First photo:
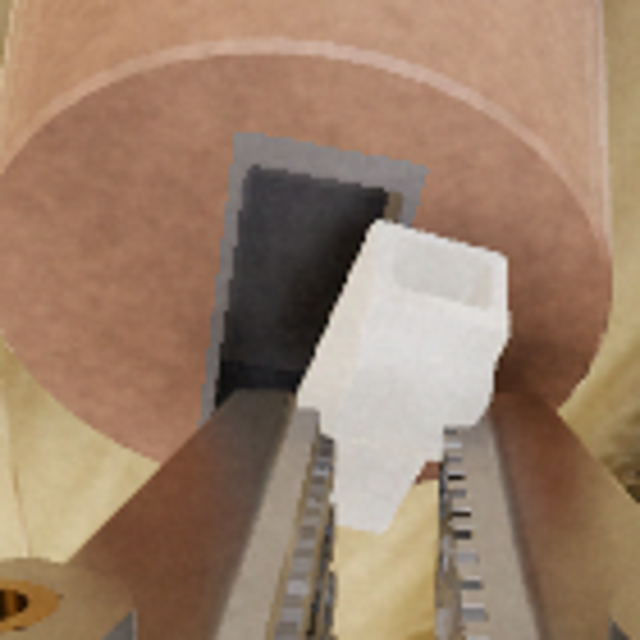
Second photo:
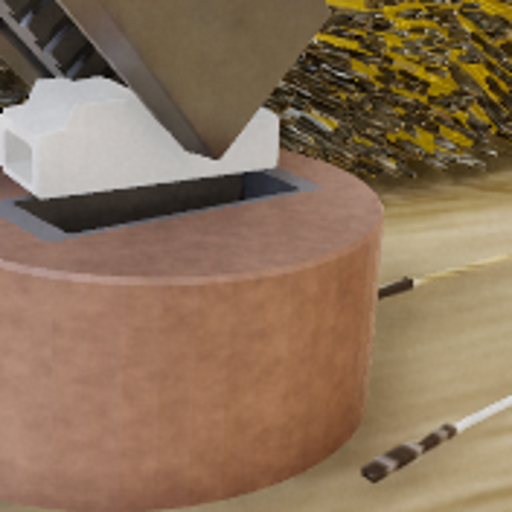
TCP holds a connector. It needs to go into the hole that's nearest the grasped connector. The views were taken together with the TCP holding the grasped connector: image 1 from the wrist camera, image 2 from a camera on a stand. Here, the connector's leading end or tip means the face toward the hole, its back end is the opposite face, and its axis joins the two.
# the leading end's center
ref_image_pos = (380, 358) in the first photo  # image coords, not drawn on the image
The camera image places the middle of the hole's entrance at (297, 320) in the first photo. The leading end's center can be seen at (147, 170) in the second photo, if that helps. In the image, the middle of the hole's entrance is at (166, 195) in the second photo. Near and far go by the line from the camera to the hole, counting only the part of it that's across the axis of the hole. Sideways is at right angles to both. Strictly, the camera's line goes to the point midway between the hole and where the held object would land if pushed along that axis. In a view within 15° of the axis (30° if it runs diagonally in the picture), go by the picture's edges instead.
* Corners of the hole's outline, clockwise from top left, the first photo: (246, 164), (406, 193), (337, 439), (211, 421)
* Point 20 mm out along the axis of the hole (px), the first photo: (283, 553)
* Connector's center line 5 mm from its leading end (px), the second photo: (147, 128)
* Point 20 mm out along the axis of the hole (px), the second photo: (173, 18)
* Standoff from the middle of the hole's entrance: 0.6 mm
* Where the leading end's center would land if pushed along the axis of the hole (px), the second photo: (147, 175)
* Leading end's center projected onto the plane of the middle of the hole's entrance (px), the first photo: (380, 352)

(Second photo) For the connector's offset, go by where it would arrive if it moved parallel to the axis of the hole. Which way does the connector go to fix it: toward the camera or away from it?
Toward the camera, 6.7 mm.

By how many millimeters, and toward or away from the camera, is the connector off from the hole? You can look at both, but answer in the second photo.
6.7 mm away from the camera.

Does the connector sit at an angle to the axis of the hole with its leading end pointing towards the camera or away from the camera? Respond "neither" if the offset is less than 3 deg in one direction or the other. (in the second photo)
neither

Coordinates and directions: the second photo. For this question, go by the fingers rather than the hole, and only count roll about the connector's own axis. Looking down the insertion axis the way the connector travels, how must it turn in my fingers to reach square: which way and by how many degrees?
Counterclockwise, 19 degrees

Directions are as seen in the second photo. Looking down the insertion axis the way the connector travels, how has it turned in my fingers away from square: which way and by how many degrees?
Clockwise, 19 degrees

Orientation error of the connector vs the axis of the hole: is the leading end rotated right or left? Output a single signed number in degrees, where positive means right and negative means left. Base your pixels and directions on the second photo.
1

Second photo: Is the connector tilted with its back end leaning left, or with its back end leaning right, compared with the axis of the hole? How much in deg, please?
Left, 1 deg

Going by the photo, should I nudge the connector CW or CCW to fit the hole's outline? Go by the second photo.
Nudge it 7° CCW.

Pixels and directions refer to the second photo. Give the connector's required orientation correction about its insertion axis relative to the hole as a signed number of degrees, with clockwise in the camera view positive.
-7°
